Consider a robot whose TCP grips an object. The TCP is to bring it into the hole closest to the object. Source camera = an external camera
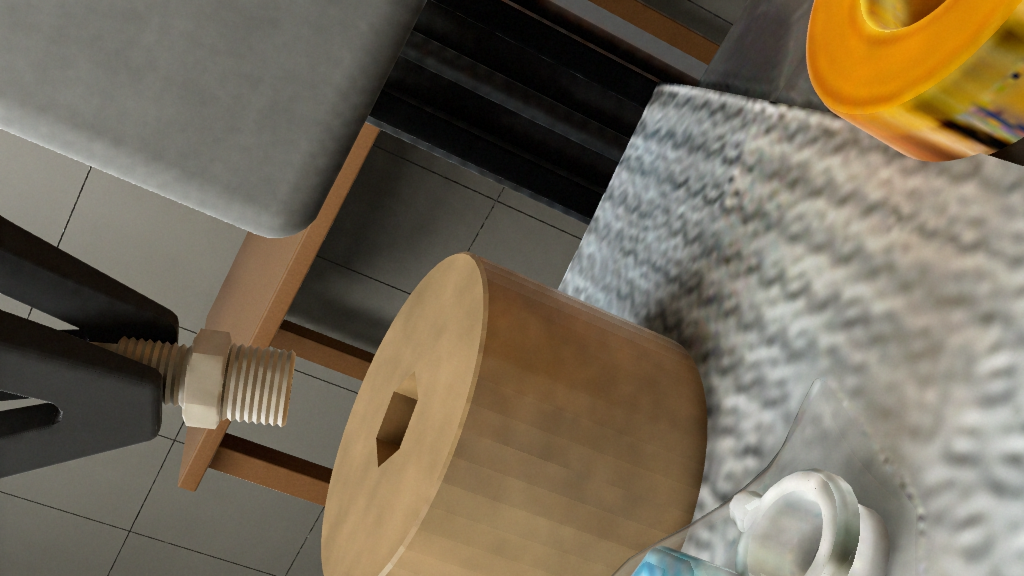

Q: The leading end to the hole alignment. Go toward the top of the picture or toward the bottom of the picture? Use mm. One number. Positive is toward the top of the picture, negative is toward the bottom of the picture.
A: +1

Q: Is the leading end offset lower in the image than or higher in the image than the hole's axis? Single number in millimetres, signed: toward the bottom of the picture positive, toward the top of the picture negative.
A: +1

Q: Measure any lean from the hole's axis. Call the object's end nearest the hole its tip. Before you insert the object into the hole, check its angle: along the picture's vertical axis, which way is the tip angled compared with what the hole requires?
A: Up

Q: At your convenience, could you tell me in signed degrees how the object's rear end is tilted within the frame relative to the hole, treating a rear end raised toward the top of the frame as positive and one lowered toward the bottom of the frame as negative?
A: -13°

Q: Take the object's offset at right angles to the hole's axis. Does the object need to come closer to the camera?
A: Yes.

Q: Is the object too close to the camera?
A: No.

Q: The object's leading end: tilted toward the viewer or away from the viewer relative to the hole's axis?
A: toward

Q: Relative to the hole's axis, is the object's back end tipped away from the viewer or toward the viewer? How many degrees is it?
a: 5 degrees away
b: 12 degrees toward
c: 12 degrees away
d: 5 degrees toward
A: c
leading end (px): (290, 389)
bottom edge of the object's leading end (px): (285, 427)
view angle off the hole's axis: 73 degrees
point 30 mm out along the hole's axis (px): (231, 358)
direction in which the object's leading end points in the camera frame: [0.98, 0.14, 0.16]
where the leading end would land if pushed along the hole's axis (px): (384, 423)
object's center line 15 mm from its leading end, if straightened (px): (207, 358)
